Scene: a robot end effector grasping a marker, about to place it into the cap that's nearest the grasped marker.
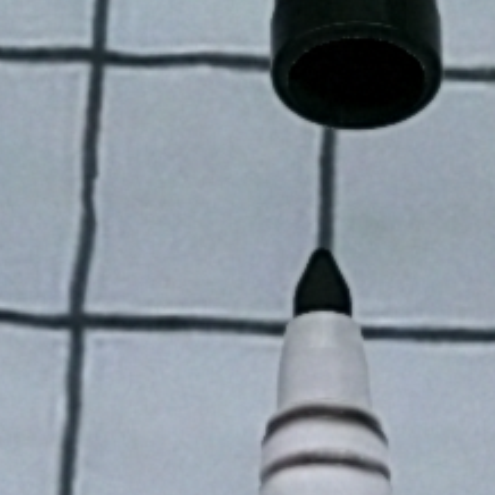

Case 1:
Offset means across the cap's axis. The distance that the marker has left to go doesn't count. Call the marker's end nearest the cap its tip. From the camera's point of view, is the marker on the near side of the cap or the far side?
The far side.

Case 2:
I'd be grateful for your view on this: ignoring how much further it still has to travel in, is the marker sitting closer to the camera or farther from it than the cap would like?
farther

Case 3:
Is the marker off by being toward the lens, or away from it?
Away from the lens, 3.6 mm.

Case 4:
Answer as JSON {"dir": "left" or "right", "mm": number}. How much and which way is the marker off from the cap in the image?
{"dir": "left", "mm": 3.5}
